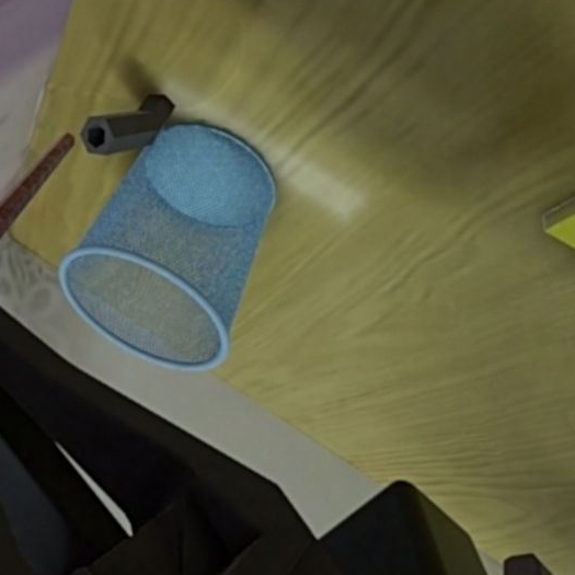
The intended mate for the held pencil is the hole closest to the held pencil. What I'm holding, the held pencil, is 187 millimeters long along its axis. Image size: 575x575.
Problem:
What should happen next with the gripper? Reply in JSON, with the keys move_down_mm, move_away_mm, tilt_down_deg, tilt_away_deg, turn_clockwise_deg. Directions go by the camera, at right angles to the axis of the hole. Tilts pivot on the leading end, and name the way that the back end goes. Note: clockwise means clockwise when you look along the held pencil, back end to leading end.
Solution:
{"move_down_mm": 0.4, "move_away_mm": 2.3, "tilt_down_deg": -12, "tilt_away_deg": 26, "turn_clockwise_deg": 0}

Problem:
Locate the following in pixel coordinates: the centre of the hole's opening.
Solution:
[96, 136]

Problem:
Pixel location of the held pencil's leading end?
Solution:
[67, 140]

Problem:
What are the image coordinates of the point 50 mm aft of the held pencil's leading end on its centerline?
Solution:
[38, 174]

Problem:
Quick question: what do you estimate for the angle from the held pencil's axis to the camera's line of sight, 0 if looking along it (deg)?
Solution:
18.9°

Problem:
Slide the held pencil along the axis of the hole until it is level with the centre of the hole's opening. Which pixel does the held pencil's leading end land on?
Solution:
[99, 134]
